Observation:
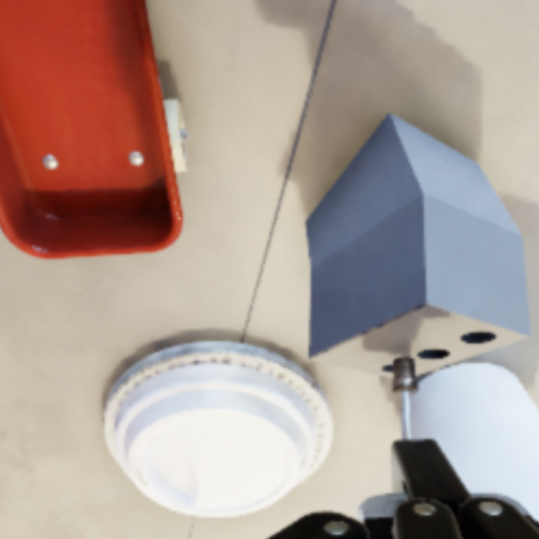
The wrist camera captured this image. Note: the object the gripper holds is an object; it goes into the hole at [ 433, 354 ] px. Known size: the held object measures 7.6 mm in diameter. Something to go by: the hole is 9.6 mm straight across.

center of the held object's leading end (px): (403, 361)
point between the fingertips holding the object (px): (411, 474)
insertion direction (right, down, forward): [0.02, -0.96, 0.28]
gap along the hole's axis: 0.31 cm
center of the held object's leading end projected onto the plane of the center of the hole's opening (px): (403, 351)
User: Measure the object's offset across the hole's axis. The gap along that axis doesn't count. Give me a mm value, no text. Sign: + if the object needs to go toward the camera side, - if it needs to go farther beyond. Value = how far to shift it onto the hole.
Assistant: -3.7
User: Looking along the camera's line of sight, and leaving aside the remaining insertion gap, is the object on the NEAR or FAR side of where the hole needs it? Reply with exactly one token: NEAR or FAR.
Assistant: NEAR
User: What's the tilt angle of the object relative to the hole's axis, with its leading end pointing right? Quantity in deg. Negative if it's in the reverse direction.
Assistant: -2
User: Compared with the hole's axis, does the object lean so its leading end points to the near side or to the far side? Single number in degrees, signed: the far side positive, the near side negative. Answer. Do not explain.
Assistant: 3
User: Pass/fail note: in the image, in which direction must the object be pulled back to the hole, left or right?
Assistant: Right
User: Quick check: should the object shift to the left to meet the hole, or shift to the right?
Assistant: It should shift to the right.
